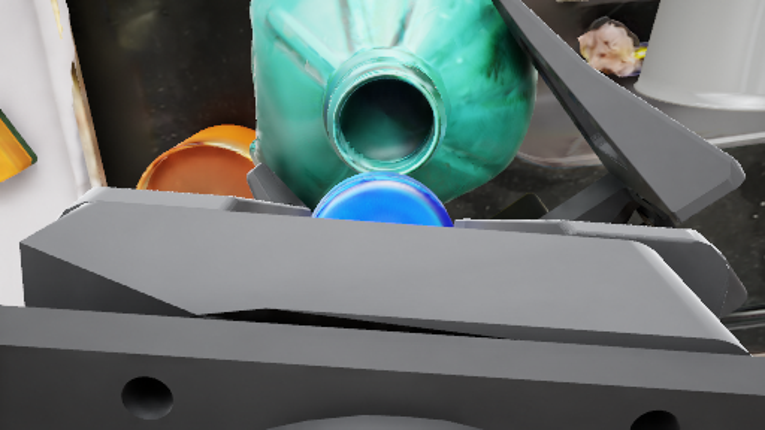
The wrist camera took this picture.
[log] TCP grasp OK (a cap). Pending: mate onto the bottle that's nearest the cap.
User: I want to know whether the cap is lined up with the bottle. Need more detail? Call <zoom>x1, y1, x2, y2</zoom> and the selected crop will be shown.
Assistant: <zoom>210, 40, 600, 430</zoom>
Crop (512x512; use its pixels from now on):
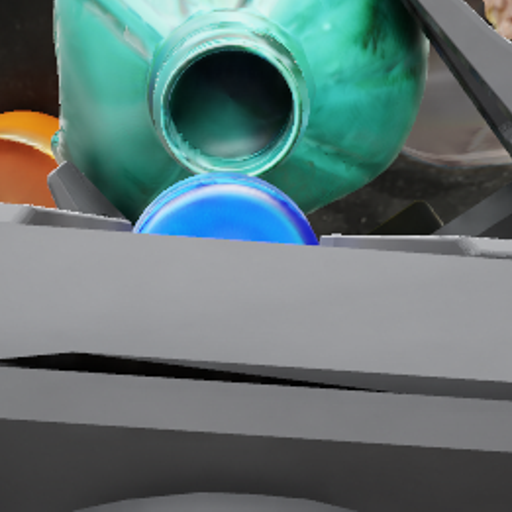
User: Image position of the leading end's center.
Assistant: [222, 268]
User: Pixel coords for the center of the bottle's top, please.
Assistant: [231, 115]
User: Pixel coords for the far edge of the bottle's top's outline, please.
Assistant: [234, 184]
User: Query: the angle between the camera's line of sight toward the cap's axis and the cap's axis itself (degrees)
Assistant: 6°
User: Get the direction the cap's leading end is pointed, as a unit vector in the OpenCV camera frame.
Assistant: [-0.03, -0.05, 1.00]
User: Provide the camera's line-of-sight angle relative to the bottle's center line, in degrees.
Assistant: 13°
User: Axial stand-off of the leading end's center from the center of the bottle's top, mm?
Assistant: Hard to tell from nearly end-on: about 3 to 21 mm. A look from the side would settle it.
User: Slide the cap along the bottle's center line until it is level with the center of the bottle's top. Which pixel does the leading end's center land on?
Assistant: [222, 236]
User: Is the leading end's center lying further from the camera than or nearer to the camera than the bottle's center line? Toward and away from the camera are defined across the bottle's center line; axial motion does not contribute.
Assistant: further
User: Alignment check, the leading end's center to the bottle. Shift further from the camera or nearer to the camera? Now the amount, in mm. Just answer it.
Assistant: nearer, 24 mm
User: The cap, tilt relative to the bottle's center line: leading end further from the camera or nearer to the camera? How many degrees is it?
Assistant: further, 17°
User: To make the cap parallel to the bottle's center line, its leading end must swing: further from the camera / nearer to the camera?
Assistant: nearer
